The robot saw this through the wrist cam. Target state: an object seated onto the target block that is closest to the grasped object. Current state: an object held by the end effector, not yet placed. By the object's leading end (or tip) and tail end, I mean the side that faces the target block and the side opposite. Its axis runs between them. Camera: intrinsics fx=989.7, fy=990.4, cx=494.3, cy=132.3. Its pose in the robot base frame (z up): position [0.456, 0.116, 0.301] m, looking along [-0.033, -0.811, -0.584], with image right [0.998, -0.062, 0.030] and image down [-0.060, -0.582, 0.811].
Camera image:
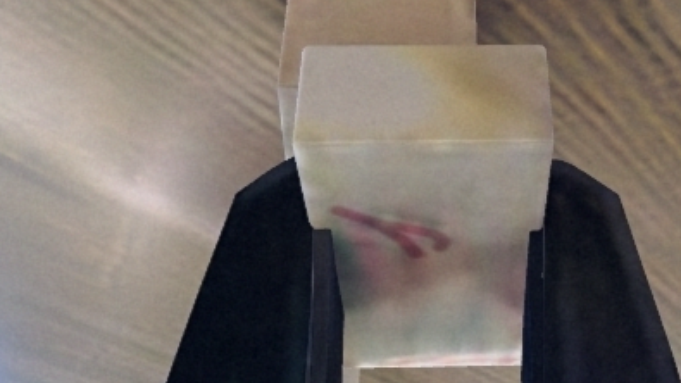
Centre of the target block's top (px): x=377, y=147
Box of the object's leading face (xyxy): [302, 41, 546, 284]
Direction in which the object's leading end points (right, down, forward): [-0.04, -0.80, 0.60]
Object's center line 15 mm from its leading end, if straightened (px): x=428, y=277

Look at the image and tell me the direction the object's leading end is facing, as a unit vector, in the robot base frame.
[-0.01, -0.02, -1.00]

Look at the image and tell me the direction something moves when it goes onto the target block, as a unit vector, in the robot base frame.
[0.00, 0.00, -1.00]
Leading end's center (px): x=429, y=183

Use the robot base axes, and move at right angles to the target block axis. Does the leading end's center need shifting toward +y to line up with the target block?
No

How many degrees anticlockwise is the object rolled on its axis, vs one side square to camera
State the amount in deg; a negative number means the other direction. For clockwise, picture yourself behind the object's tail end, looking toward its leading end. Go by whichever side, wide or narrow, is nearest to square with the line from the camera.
1
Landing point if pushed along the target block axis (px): x=430, y=126
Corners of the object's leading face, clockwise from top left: x=302, y=42, x=546, y=41, x=519, y=281, x=346, y=284
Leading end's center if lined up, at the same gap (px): x=374, y=203

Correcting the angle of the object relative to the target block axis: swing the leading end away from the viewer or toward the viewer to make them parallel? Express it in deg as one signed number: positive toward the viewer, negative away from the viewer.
1

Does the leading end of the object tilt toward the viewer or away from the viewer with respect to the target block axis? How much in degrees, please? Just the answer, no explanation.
Away, 1 degree

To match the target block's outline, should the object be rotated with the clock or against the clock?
with

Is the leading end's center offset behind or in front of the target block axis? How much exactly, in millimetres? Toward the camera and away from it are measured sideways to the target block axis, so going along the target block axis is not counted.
In front, 5.8 mm

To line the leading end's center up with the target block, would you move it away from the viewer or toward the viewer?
Away
